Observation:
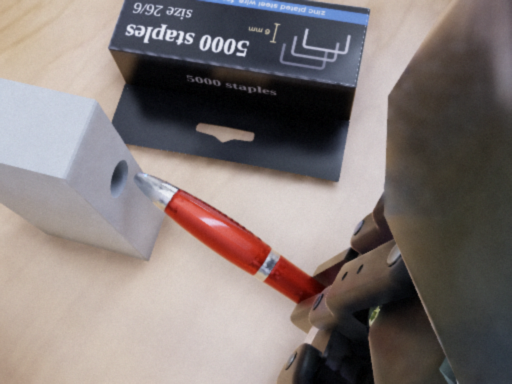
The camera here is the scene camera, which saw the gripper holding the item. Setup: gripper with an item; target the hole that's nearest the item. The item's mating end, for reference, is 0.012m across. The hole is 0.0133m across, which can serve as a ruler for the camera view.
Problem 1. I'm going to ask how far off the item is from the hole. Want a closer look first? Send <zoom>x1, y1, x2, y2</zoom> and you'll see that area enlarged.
<zoom>80, 100, 280, 300</zoom>
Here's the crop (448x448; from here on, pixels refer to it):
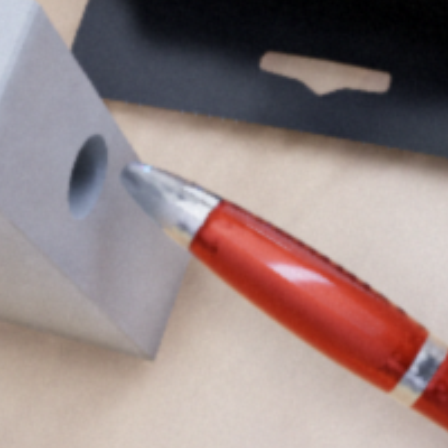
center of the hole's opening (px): [88, 176]
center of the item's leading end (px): [124, 169]
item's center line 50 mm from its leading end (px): [393, 352]
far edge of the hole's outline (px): [104, 180]
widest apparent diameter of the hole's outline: 87 px
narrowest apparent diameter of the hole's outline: 34 px
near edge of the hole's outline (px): [71, 172]
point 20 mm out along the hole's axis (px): [214, 208]
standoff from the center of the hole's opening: 3.0 mm
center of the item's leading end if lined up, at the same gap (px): [107, 181]
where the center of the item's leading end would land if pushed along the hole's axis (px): [106, 165]
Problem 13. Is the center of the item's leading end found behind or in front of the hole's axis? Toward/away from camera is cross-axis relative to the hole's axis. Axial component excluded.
behind
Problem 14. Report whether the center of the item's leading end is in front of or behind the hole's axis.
behind
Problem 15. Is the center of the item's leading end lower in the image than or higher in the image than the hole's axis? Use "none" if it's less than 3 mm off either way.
none
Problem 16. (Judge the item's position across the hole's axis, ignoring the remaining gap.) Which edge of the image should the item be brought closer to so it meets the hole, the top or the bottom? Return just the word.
bottom
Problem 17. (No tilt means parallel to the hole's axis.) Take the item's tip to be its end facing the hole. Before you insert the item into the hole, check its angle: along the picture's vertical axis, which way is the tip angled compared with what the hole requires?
Up
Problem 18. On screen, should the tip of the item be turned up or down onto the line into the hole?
down
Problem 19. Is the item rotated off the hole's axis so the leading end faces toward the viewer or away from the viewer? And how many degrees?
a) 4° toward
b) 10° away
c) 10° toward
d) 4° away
c
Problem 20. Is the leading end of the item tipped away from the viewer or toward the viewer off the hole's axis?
toward
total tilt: 22°
